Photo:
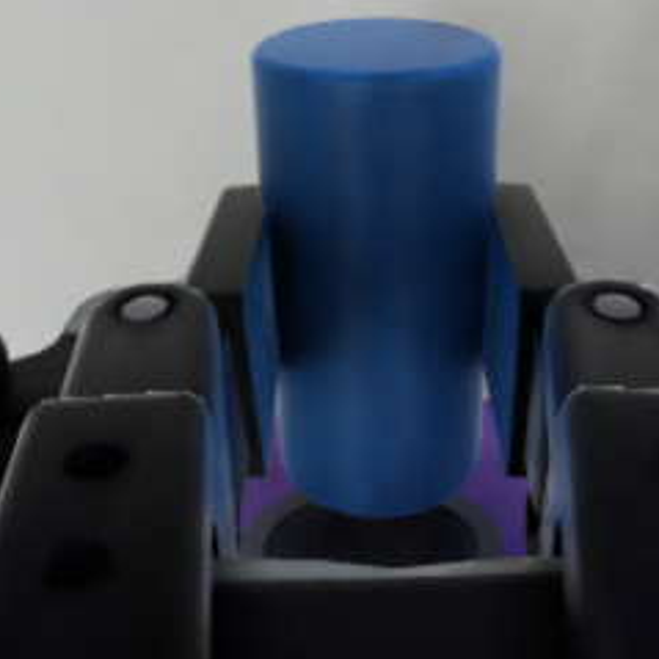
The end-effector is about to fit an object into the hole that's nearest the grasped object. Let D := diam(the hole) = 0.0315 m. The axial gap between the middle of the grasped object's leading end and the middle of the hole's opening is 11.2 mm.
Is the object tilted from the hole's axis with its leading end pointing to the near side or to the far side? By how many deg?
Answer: 12 deg to the far side

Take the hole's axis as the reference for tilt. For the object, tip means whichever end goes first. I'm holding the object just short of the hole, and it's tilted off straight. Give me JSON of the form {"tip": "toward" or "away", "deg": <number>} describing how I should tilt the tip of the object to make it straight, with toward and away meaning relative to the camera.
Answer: {"tip": "toward", "deg": 12}

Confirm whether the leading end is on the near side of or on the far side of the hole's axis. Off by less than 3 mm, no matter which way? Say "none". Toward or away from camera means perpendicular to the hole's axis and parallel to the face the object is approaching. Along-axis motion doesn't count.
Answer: Far side

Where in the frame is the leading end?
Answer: (380, 453)

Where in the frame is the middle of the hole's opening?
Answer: (370, 544)

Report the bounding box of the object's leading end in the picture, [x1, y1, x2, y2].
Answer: [281, 395, 478, 521]

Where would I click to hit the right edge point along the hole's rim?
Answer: (478, 541)

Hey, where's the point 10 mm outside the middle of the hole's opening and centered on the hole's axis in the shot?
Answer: (369, 484)

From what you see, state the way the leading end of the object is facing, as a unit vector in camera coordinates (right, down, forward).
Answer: [0.02, 0.81, 0.58]

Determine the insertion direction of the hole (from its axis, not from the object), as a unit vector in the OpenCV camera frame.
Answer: [0.03, 0.92, 0.40]

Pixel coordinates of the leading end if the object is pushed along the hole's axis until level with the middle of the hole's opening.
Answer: (381, 518)

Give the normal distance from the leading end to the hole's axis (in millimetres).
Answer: 7.3
